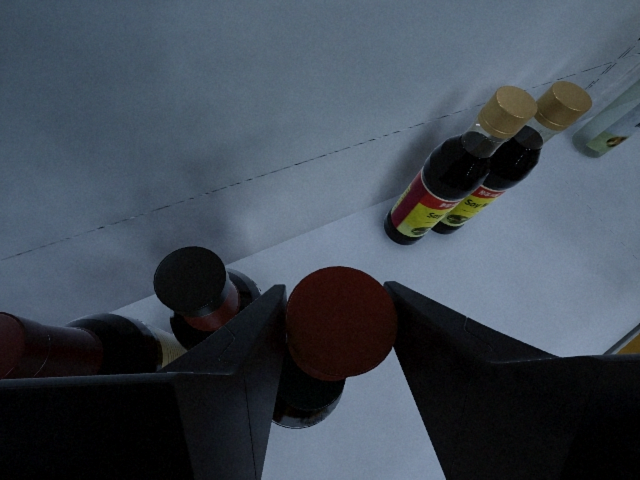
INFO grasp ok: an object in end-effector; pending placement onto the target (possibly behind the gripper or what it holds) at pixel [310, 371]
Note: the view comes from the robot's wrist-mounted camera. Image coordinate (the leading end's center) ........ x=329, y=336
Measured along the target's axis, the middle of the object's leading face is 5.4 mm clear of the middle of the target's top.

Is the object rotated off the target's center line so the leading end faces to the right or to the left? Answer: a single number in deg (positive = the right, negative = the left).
6

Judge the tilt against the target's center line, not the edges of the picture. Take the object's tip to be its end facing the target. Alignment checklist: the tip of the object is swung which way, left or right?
right

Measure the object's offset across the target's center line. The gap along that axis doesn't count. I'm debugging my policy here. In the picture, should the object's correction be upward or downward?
Downward

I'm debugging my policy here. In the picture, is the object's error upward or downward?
Upward

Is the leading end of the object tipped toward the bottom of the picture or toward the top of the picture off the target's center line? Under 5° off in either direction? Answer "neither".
neither
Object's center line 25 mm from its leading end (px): x=334, y=331
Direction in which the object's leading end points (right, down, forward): [-0.04, 0.38, 0.92]
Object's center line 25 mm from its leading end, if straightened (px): x=340, y=328
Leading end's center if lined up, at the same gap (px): x=311, y=371
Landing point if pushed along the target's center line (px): x=327, y=338
